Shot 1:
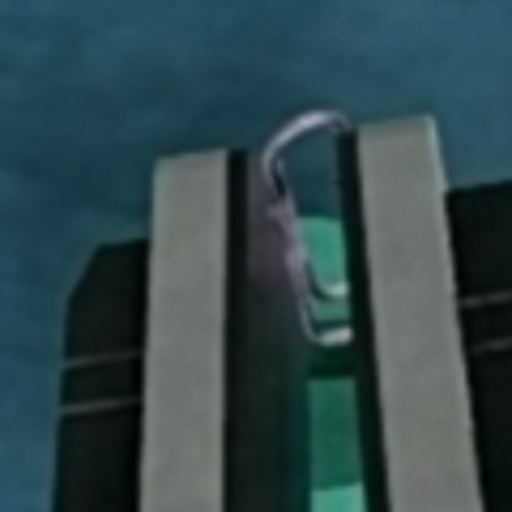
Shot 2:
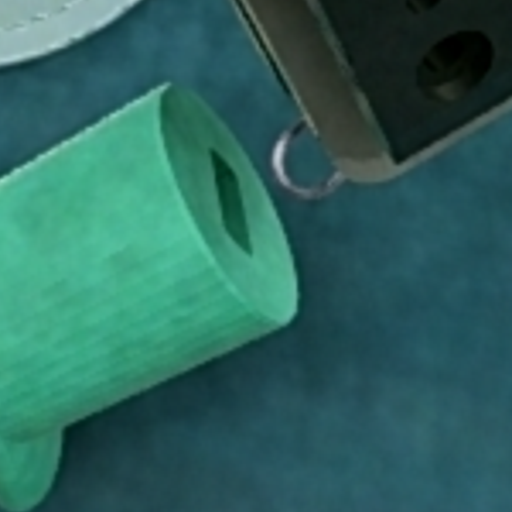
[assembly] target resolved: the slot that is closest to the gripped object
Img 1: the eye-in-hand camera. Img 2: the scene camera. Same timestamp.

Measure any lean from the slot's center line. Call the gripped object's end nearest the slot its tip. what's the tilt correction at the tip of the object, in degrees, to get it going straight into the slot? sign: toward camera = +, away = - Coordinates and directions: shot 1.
+5°
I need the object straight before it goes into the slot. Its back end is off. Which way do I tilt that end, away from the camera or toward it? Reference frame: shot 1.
Away from the camera.
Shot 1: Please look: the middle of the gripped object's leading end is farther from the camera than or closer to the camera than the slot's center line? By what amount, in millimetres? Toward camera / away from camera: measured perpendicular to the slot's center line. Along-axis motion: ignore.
Closer, 2 mm
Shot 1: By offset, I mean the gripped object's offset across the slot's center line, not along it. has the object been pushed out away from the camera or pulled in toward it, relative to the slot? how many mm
pulled in toward the camera, 2 mm
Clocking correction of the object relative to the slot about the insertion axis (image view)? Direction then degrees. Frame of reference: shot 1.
CW 23 deg
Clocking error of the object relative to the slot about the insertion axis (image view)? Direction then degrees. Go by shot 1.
CCW 23 deg
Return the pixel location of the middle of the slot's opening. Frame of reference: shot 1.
(306, 349)
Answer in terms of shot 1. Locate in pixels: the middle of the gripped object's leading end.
(359, 333)
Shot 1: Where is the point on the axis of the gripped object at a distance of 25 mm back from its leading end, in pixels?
(302, 155)
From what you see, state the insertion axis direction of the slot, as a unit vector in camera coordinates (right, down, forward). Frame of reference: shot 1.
[-0.08, 0.61, 0.79]
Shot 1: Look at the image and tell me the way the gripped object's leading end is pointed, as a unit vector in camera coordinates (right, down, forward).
[0.15, 0.55, 0.82]
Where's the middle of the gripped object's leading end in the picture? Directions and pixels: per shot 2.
(278, 185)
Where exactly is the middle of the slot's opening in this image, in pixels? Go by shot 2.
(231, 201)
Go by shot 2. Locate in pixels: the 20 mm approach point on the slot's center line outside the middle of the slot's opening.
(411, 108)
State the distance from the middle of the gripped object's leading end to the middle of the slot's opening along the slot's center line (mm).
6 mm
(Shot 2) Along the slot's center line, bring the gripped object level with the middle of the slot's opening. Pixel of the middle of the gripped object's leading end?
(222, 214)
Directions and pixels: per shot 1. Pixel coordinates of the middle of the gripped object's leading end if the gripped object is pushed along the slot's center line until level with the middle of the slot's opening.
(353, 376)
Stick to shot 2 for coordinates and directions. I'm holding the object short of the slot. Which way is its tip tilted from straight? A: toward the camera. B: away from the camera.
A
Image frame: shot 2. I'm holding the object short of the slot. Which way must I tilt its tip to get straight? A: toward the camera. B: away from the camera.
B
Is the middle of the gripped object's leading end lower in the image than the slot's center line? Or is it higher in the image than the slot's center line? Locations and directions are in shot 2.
Lower
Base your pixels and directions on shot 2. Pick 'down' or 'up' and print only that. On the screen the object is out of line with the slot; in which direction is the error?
down
